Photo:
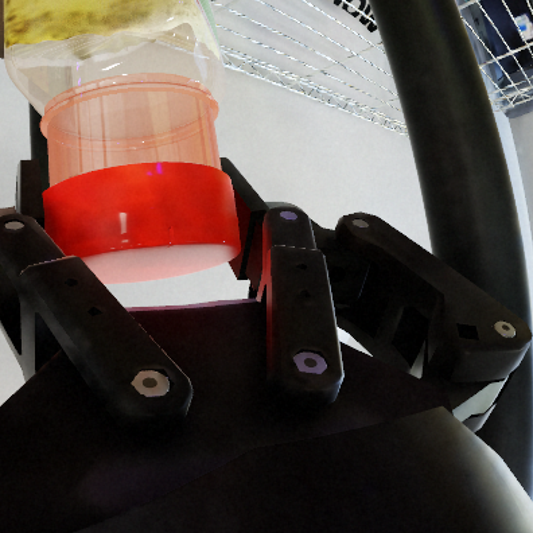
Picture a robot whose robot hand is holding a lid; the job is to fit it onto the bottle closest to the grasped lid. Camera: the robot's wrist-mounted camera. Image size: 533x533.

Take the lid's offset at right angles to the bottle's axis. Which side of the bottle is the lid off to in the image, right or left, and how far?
Left, 0.8 mm
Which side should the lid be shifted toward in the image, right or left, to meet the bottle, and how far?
Right, 0.8 mm
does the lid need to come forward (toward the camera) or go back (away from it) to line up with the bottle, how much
forward, 2.1 mm
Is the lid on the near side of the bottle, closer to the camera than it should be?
No
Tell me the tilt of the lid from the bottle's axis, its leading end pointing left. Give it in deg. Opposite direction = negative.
1
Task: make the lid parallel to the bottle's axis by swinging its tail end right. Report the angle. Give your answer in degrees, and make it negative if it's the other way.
-1
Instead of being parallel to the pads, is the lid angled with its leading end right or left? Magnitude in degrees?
2° left
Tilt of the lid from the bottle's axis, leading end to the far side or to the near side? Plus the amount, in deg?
5° to the far side
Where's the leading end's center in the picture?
(134, 197)
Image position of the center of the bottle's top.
(130, 125)
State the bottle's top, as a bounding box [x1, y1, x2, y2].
[41, 87, 219, 153]
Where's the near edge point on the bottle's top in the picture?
(126, 88)
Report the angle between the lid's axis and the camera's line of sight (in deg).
73
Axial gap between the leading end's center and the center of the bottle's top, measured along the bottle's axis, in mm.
21.0 mm
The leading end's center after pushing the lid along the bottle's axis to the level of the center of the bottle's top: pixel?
(127, 128)
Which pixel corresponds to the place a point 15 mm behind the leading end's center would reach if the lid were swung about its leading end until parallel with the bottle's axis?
(138, 250)
